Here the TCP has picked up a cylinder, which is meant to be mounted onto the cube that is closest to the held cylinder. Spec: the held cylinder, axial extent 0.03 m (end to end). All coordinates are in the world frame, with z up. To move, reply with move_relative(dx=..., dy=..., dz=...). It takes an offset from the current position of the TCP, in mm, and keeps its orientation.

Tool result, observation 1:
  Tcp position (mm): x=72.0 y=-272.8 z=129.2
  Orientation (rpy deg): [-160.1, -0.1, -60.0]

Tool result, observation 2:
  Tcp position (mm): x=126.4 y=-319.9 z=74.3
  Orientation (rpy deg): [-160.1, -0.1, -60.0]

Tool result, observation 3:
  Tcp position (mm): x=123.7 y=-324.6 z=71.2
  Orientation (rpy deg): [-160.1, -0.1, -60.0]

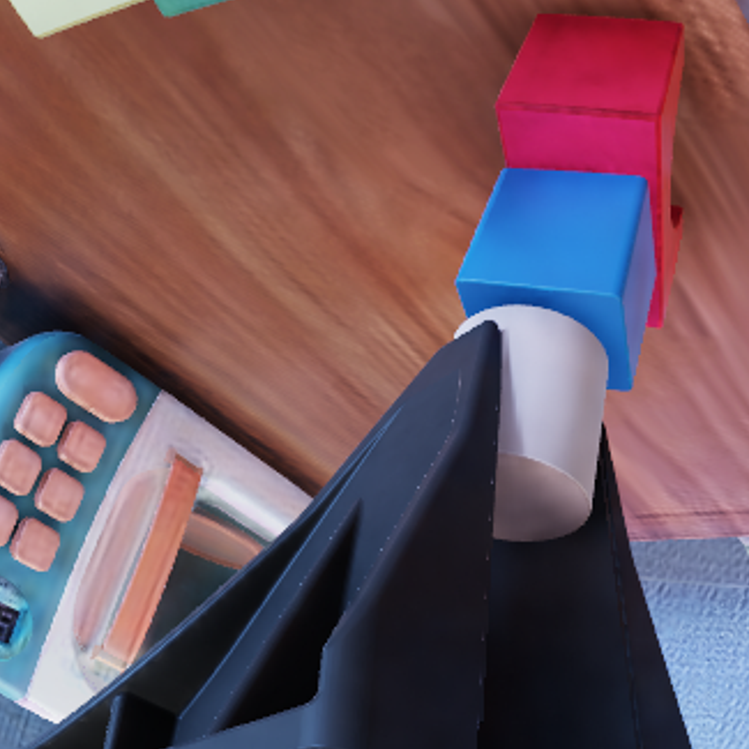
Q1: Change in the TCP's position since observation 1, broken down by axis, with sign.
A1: x=51.7 y=-51.8 z=-58.0
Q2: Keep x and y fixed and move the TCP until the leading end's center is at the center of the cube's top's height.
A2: move_relative(dx=0.0, dy=0.0, dz=-3.1)
